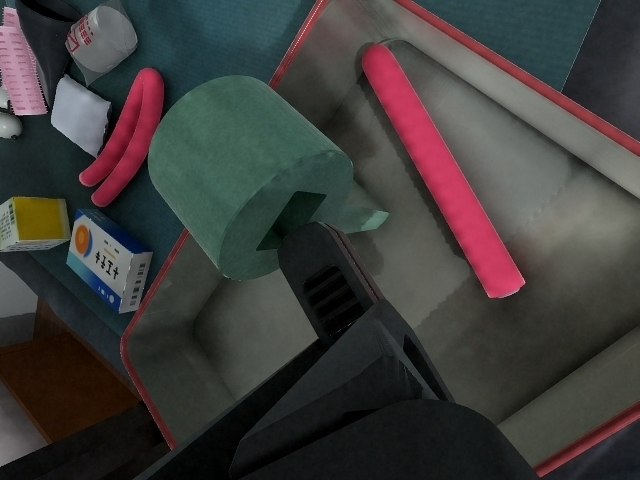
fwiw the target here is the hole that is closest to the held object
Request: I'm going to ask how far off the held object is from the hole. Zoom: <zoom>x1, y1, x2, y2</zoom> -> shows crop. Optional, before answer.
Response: <zoom>180, 180, 360, 360</zoom>
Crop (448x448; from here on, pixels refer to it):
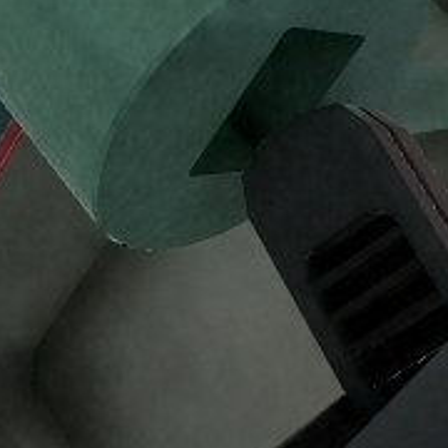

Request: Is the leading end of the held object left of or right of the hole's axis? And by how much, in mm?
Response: right, 0.2 mm

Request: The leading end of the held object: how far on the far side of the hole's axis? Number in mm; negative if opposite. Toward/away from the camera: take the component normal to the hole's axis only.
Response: +0.3

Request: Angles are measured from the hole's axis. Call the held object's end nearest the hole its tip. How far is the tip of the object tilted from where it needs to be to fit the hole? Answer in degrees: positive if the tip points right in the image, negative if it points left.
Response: +12.0°

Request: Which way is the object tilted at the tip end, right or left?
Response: Right

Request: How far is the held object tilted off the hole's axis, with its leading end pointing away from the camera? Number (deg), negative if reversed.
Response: -5.3

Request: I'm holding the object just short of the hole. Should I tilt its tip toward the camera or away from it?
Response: Away from the camera.

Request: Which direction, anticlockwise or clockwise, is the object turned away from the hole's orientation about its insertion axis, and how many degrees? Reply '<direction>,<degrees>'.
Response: clockwise,7.9

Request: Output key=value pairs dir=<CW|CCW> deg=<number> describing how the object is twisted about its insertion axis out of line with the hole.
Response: dir=CW deg=7.9

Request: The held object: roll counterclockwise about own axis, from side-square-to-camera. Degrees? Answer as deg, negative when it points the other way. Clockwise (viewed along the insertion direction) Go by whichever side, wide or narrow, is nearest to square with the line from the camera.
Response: +22.0
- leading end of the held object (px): (304, 129)
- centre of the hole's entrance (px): (279, 104)
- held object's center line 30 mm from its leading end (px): (418, 323)
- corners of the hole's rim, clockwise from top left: (288, 26), (368, 36), (272, 168), (185, 177)
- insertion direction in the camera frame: [-0.64, -0.68, 0.36]
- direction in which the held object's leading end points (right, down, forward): [-0.50, -0.83, 0.27]
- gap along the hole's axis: 5.2 mm
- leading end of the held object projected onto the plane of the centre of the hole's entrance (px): (280, 104)
